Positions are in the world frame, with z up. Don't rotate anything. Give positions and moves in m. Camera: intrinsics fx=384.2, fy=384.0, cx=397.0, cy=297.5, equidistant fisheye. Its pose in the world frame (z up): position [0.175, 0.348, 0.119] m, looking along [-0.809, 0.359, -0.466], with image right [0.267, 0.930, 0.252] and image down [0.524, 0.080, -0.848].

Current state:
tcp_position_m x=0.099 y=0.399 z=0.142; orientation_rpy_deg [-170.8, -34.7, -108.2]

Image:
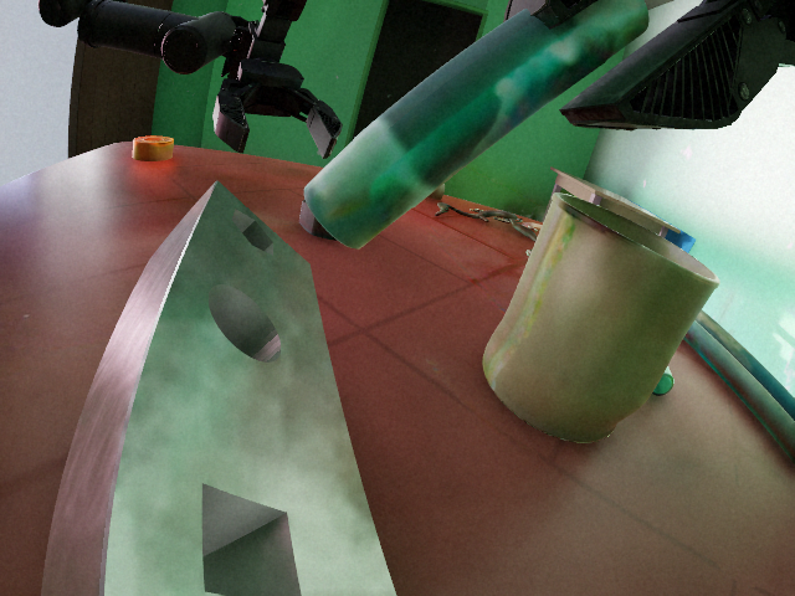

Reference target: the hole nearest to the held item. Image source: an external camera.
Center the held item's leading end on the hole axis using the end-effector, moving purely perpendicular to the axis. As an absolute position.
x=0.112 y=0.399 z=0.142
